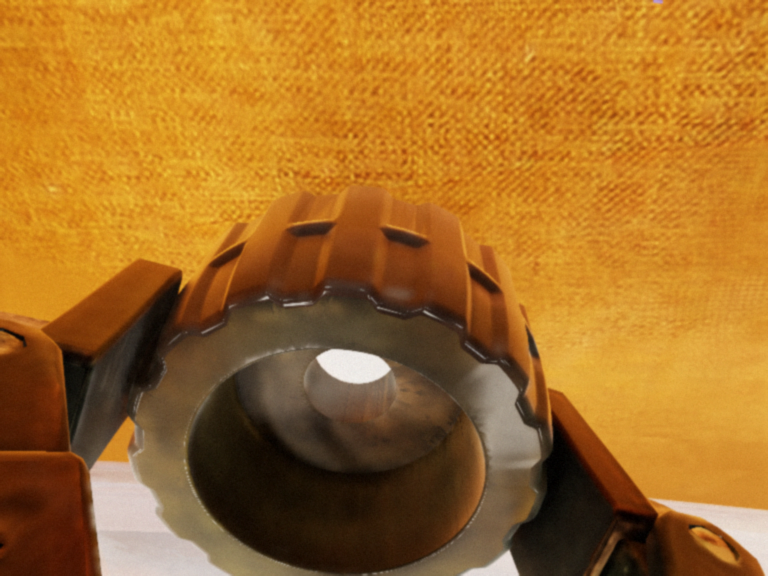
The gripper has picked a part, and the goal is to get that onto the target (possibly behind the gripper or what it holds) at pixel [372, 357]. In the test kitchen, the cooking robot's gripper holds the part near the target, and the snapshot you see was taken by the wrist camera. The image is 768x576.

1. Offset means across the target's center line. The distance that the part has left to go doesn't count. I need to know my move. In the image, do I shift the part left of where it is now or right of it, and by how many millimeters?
Right of it, 3.2 mm

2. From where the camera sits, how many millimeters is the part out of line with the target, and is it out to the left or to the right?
3.2 mm, to the left

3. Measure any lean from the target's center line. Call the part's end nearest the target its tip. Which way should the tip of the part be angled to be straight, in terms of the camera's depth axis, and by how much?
Toward the camera, 5°

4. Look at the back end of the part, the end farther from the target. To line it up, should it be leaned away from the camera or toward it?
Away

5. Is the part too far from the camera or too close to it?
Too close to the camera, by 6.1 mm.

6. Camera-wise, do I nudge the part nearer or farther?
farther
